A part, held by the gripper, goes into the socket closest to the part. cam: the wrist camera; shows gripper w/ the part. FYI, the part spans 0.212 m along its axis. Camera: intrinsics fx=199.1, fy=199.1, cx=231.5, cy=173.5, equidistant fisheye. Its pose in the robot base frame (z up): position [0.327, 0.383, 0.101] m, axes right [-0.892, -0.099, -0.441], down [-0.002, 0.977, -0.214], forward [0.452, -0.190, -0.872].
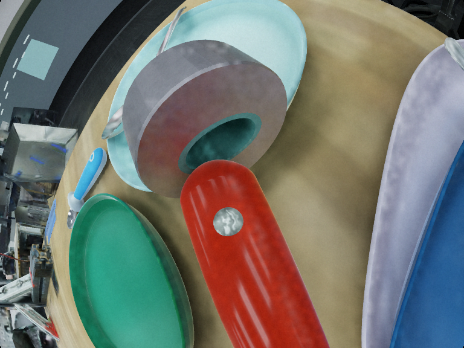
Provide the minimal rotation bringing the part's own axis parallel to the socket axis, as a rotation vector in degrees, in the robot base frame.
[-4, -3, 10]
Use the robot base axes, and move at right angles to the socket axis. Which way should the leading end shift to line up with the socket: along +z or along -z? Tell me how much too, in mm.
+z, 1 mm
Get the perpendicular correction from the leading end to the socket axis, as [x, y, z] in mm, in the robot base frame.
[-4.2, -3.9, 0.8]
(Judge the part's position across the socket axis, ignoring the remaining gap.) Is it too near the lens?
No
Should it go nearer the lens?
Yes
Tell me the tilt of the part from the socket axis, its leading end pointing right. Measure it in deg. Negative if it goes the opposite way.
+11
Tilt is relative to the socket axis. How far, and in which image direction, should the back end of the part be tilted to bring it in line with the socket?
11° to the right
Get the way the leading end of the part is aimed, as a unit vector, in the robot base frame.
[0.53, -0.84, -0.09]
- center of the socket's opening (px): (222, 144)
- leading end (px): (207, 163)
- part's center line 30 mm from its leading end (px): (257, 288)
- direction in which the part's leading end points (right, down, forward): [-0.35, -0.81, 0.47]
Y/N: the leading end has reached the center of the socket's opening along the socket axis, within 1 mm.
yes
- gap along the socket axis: 0 mm
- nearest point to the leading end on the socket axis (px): (223, 145)
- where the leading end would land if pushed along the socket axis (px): (206, 162)
